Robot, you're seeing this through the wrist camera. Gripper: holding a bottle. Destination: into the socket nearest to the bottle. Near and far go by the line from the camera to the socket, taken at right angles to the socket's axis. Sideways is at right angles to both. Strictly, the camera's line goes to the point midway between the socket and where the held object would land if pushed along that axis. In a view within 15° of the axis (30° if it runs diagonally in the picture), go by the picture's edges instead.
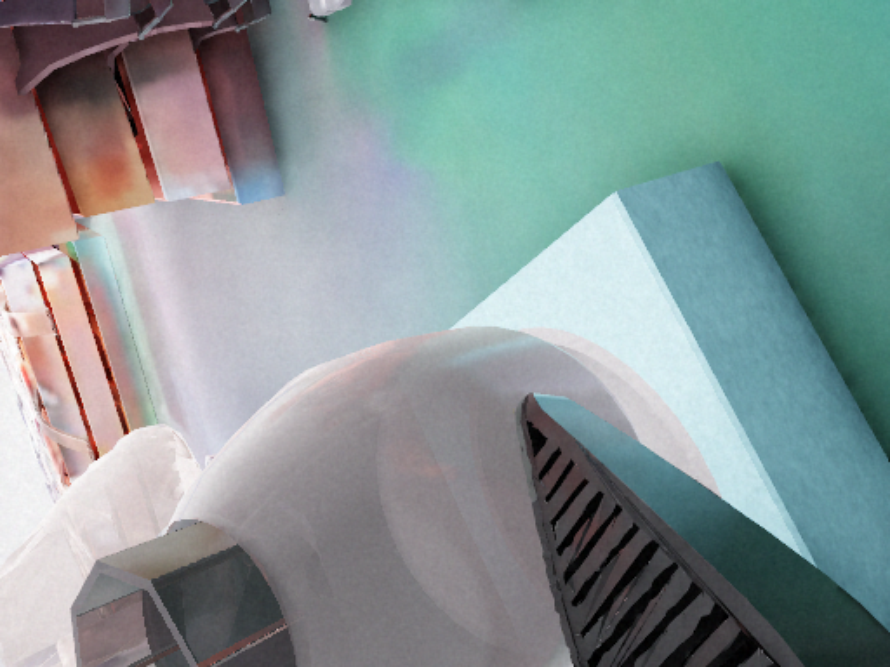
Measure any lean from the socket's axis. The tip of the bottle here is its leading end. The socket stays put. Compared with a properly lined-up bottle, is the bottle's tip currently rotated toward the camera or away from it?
The tip is rotated 23° away from the camera.
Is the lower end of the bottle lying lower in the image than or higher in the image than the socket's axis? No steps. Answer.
Higher
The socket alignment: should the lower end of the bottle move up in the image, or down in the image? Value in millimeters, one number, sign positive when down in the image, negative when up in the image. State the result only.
8.8
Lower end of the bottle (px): (502,491)
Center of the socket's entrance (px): (579,499)
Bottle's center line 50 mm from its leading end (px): (318,587)
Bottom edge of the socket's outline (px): (668,656)
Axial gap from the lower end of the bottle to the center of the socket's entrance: 16.2 mm
